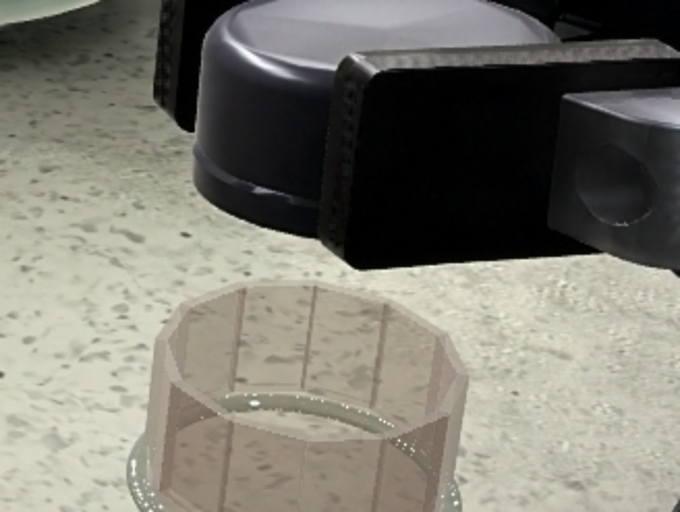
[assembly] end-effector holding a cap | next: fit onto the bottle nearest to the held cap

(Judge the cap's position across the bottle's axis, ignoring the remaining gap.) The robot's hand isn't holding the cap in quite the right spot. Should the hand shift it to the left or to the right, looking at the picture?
It should shift it to the left.

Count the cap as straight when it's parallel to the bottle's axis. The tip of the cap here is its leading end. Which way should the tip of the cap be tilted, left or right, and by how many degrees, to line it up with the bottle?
Left, 5 degrees

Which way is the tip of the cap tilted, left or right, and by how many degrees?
Right, 5 degrees

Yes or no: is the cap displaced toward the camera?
Yes

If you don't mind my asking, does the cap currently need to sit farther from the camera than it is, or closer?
farther

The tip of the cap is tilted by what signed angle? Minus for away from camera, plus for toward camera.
+8°
